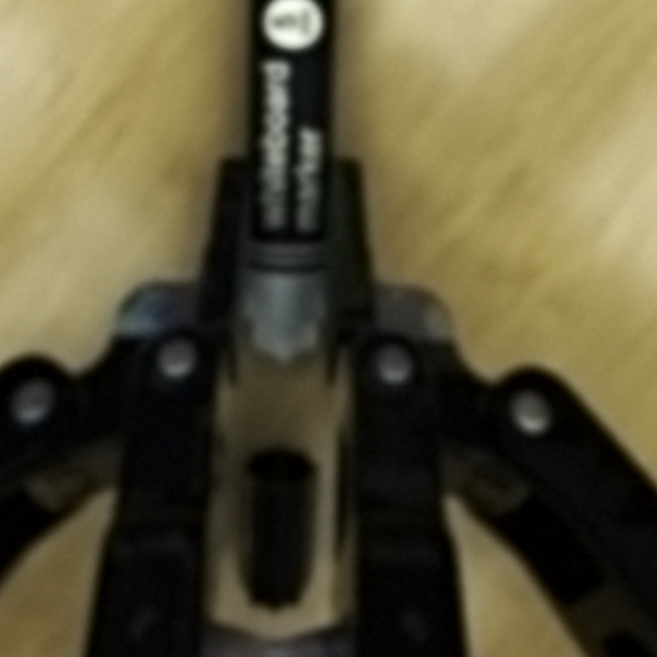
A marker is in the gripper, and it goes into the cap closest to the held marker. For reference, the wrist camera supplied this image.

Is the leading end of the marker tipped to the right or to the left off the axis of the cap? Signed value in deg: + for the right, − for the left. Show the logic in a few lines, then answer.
Leading end at [283, 361]
50 mm back along its center line: [289, 123]
If it were straight, that would be at [292, 123]
The difference has a component of 3.2 px to the left
At about 4.82 px/mm, that's 3.2 / 4.82 = 0.7 mm
Its rear end leans asin(0.7 / 50) = 1° that way, so its leading end points to the right
Answer: 1
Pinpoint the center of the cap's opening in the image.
[279, 466]
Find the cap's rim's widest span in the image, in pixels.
63 px
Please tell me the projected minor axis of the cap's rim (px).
37 px
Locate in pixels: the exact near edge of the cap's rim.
[278, 485]
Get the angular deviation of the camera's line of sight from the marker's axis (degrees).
66°
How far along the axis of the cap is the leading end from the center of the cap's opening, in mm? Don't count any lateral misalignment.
23.2 mm
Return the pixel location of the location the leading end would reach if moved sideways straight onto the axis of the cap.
[284, 358]
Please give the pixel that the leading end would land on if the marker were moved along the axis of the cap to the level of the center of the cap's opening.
[279, 470]
